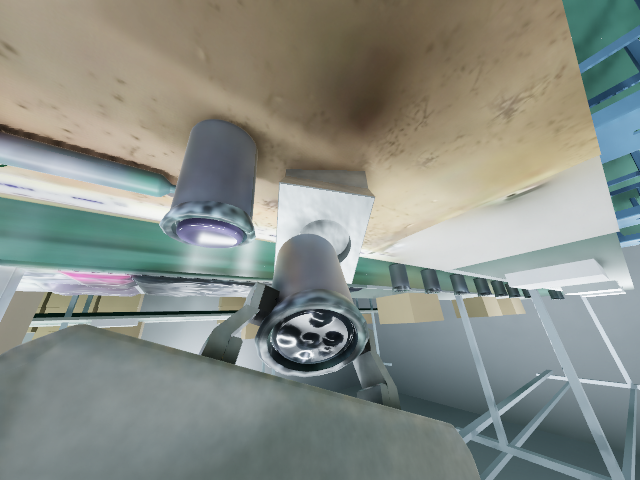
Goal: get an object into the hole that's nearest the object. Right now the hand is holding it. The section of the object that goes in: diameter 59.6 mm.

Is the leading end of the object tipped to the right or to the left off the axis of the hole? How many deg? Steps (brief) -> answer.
Leading end at [307, 259]
50 mm back along its center line: [309, 291]
If it were straight, that would be at [301, 292]
The difference has a component of 7.8 px to the right
At about 1.27 px/mm, that's 7.8 / 1.27 = 6.1 mm
Its back end leans asin(6.1 / 50) = 7° that way, so its leading end points to the left
So: left, 7°
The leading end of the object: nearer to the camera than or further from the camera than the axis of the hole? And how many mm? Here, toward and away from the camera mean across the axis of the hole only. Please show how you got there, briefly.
Leading end at [307, 259], hole at [323, 245]
Gap along the axis ≈ 24.9 mm
Pushed straight in, it lands at [308, 247]
Its miss has a component of 3.8 px further from the camera
Scale that way ≈ 0.79 px/mm
Offset = 3.8 / 0.79 = 4.8 mm
So: further, 4.8 mm
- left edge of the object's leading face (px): [277, 258]
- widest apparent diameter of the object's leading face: 58 px
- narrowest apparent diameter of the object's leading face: 49 px
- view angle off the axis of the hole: 28°
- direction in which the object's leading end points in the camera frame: [-0.10, -0.43, 0.90]
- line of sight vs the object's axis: 31°
